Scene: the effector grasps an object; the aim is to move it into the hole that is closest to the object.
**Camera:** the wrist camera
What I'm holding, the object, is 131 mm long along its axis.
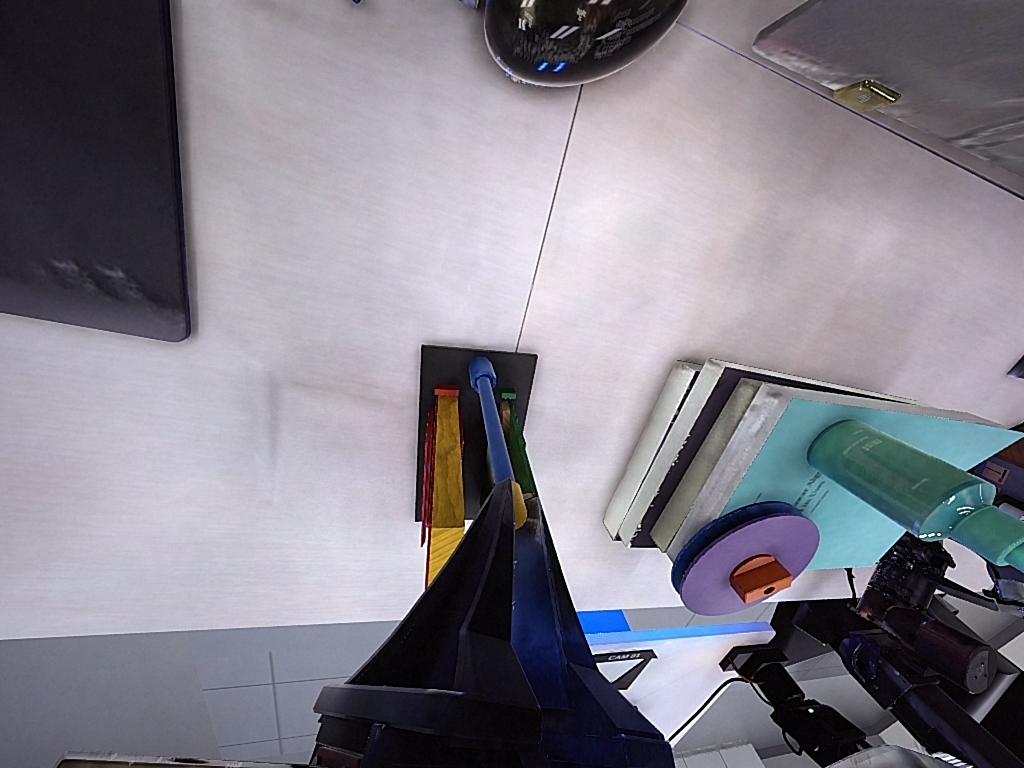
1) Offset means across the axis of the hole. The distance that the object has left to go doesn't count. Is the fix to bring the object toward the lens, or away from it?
Away from the lens, 2 mm.

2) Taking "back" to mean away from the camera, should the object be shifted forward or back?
back

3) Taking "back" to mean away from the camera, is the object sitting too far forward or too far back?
too far forward
